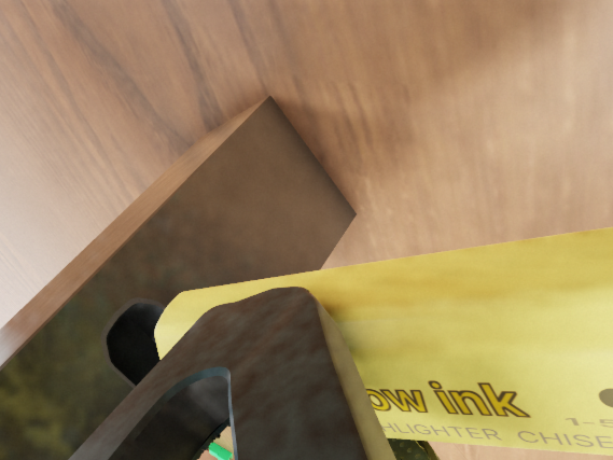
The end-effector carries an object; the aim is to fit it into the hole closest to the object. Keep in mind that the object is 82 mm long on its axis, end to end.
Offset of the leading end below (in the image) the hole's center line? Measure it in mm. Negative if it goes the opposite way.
0.0

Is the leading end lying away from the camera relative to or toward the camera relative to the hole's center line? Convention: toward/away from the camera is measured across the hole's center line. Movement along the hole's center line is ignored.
toward

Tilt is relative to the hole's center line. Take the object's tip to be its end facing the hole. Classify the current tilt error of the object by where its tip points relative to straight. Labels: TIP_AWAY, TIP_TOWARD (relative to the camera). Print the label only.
TIP_TOWARD

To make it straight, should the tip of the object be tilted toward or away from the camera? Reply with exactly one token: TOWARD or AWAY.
AWAY

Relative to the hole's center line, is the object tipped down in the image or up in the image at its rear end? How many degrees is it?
up, 1°

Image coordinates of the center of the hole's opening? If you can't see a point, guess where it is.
(162, 358)

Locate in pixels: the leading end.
(212, 358)

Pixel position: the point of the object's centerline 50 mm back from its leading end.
(543, 349)

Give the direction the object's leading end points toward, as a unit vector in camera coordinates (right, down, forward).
[-0.74, 0.15, 0.65]

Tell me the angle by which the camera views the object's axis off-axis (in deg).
40°

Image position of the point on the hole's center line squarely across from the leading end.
(249, 359)

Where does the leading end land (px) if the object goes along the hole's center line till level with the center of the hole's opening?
(130, 357)

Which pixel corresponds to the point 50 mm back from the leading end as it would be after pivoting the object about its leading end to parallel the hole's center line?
(513, 362)
